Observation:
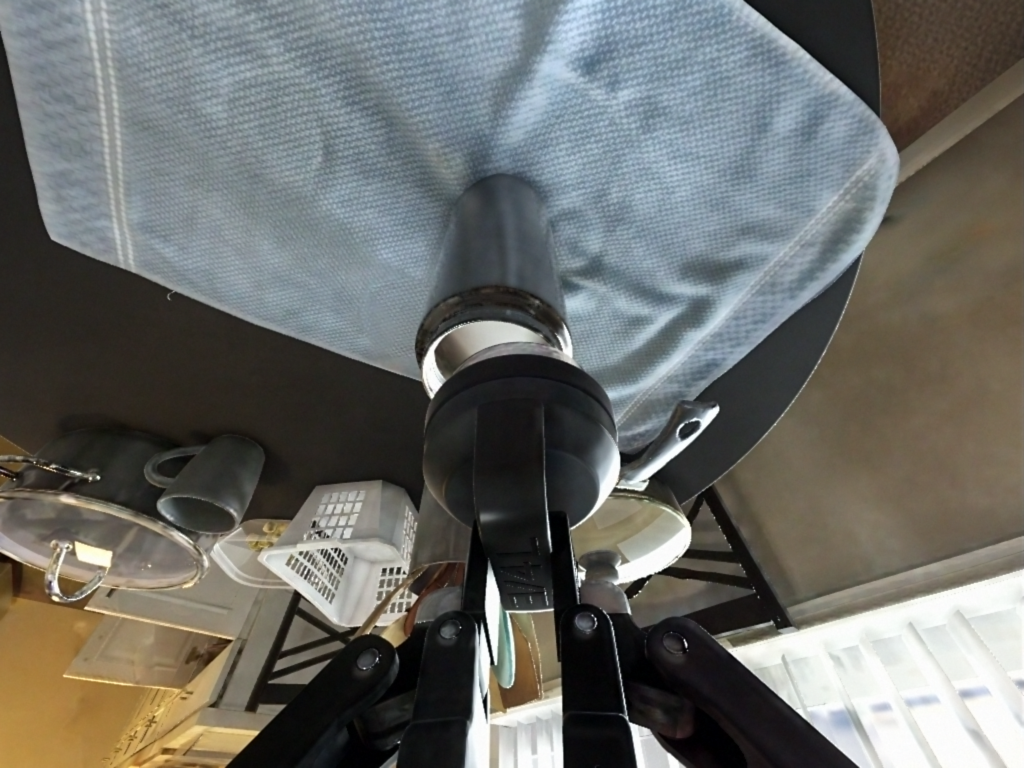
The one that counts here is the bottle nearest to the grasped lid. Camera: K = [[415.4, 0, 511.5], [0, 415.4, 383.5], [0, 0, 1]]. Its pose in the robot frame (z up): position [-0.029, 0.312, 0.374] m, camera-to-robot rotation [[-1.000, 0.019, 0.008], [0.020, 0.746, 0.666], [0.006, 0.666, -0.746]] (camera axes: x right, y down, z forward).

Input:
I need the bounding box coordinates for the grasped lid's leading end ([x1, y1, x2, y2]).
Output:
[445, 341, 593, 455]
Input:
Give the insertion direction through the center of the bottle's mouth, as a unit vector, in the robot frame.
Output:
[0.00, 0.00, -1.00]
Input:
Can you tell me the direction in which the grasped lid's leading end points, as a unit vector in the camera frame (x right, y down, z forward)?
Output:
[0.00, -0.60, 0.80]
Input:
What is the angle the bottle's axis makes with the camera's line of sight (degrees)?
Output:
41°
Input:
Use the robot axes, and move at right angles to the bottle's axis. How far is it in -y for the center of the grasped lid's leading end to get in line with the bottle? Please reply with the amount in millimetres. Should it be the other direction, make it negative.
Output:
-6
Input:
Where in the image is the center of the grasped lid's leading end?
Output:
(519, 404)
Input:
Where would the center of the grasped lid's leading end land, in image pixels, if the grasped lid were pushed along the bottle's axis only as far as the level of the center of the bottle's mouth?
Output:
(518, 370)
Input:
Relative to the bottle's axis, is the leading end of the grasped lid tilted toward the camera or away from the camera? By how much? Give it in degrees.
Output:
Away, 5°
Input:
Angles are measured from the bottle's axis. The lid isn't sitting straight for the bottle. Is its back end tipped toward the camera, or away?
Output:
Toward
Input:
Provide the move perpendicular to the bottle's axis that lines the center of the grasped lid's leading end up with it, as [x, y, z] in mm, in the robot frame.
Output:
[13.0, 5.9, 0.0]
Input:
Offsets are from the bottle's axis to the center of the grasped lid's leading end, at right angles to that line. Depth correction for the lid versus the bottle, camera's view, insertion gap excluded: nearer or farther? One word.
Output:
farther
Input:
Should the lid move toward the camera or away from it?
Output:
away
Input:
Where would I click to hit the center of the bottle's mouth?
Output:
(493, 379)
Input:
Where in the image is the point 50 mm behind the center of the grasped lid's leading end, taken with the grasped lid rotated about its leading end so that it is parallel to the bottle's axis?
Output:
(522, 499)
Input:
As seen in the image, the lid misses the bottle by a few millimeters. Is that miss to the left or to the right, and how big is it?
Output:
To the right, 13 mm
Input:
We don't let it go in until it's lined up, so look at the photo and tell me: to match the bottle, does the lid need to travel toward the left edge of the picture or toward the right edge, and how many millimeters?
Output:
Toward the left edge, 13 mm
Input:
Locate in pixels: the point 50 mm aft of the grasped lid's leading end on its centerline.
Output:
(521, 492)
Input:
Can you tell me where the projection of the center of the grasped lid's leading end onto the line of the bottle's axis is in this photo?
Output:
(491, 413)
